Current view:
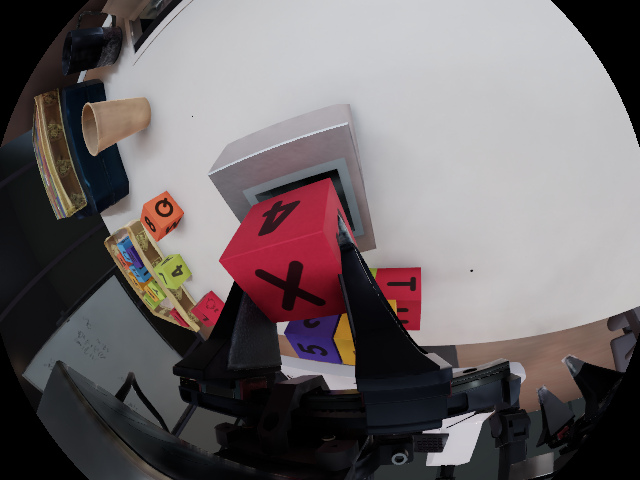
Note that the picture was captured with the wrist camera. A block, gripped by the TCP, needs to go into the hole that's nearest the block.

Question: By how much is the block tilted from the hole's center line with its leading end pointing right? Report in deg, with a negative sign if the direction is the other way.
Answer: 9

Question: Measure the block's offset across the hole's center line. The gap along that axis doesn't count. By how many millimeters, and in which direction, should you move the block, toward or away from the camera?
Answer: 1.8 mm toward the camera

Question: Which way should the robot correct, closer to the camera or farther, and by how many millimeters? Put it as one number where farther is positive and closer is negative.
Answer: -1.8 mm

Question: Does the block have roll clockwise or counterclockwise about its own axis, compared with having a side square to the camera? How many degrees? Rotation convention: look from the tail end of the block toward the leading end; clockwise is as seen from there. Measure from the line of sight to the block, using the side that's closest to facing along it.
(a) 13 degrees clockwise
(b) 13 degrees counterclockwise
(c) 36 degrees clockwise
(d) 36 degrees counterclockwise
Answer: d

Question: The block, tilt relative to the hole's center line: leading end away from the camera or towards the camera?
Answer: Away

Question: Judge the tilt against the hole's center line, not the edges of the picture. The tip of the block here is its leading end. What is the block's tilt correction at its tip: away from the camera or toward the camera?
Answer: The tip needs 8° toward the camera.

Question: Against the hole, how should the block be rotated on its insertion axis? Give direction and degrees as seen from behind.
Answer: Clockwise 5°

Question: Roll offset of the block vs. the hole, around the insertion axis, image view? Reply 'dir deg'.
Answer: ccw 5
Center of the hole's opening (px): [308, 213]
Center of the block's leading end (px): [306, 226]
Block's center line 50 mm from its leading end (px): [291, 288]
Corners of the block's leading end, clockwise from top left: [252, 204], [330, 176], [357, 246], [289, 263]
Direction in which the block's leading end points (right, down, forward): [0.09, -0.61, 0.79]
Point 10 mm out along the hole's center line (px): [309, 224]
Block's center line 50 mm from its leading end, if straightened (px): [309, 298]
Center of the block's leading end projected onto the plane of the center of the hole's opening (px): [306, 216]
